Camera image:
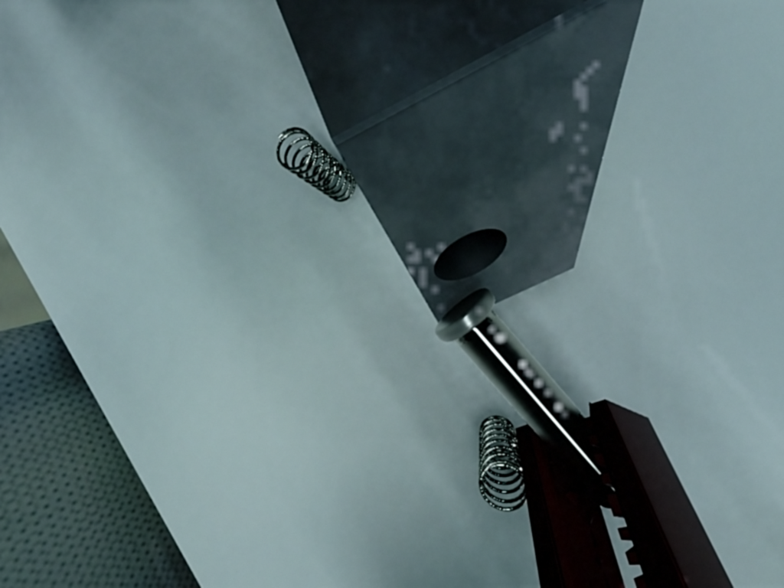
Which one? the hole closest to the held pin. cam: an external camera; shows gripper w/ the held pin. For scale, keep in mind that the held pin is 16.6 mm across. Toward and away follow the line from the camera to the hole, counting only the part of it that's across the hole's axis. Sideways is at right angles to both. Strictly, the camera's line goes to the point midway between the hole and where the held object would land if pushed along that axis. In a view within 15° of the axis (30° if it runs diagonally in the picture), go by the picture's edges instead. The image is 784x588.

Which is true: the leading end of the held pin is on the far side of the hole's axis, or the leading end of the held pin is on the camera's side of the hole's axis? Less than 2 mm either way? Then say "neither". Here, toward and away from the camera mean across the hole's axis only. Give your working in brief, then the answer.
Leading end at (459, 309), hole at (470, 256)
Gap along the axis ≈ 7.4 mm
Pushed straight in, it lands at (447, 284)
Its miss has a component of 14.4 px away from the camera
Scale that way ≈ 1.98 px/mm
Offset = 14.4 / 1.98 = 7.3 mm
So: far side

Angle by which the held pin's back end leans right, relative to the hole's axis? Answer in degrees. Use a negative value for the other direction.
13

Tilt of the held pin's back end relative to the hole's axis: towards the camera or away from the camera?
away
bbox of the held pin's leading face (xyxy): [432, 286, 486, 332]
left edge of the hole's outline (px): (435, 274)
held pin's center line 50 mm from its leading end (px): (591, 460)
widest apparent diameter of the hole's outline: 80 px
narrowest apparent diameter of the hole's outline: 38 px
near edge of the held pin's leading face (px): (466, 313)
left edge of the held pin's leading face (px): (432, 330)
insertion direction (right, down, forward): [-0.32, -0.81, 0.49]
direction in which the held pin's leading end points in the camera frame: [-0.66, -0.75, -0.05]
